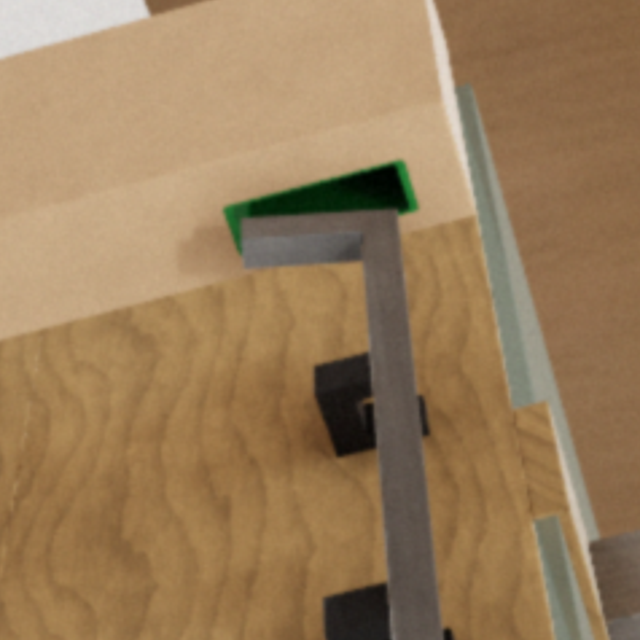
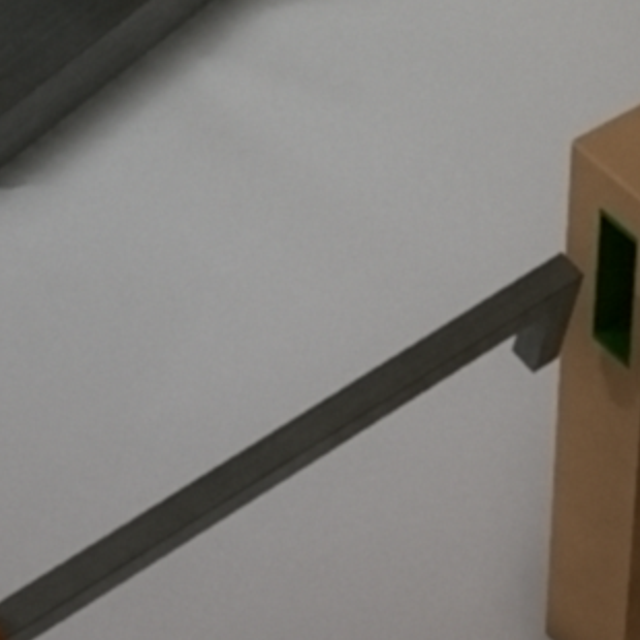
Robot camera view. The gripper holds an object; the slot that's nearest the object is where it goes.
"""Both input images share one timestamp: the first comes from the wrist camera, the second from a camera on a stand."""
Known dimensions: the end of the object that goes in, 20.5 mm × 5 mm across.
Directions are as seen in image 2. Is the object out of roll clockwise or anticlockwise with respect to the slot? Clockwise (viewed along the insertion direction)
Clockwise
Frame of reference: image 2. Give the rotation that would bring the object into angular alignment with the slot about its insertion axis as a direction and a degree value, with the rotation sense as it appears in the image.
anticlockwise 13.1 deg
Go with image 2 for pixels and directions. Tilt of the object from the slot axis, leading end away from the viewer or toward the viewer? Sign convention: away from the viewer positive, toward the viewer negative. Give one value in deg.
1.3
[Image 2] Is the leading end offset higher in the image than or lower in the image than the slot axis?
Higher
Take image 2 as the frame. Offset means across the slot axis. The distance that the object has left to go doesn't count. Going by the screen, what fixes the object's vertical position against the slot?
Bring it lower
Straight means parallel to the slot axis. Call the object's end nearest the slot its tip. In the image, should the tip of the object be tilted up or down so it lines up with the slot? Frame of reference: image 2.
down
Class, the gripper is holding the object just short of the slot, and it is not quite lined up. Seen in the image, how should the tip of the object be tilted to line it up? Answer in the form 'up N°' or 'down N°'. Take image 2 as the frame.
down 3.2°
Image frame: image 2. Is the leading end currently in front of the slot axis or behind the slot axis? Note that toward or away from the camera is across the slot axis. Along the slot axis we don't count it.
Behind
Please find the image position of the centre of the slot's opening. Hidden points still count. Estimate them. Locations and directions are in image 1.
(321, 208)
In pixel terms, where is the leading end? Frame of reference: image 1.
(320, 227)
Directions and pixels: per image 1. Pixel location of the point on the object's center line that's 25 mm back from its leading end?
(326, 345)
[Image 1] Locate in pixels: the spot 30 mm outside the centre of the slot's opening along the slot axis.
(327, 334)
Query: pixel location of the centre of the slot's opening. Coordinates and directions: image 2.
(614, 289)
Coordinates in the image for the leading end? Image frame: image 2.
(560, 304)
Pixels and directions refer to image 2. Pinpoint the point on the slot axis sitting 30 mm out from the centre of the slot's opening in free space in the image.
(446, 381)
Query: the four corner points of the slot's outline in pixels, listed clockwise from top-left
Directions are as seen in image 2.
(601, 213), (636, 244), (628, 363), (593, 332)
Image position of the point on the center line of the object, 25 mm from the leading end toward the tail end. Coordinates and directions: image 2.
(425, 390)
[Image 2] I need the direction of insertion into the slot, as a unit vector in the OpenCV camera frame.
[0.79, -0.40, 0.46]
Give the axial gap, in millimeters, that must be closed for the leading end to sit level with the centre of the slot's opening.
8 mm
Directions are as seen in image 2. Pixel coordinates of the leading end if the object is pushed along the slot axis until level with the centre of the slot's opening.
(605, 280)
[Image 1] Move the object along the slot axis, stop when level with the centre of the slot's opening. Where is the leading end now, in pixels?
(318, 196)
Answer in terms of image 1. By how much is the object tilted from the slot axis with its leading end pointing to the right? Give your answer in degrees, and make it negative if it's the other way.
0.1
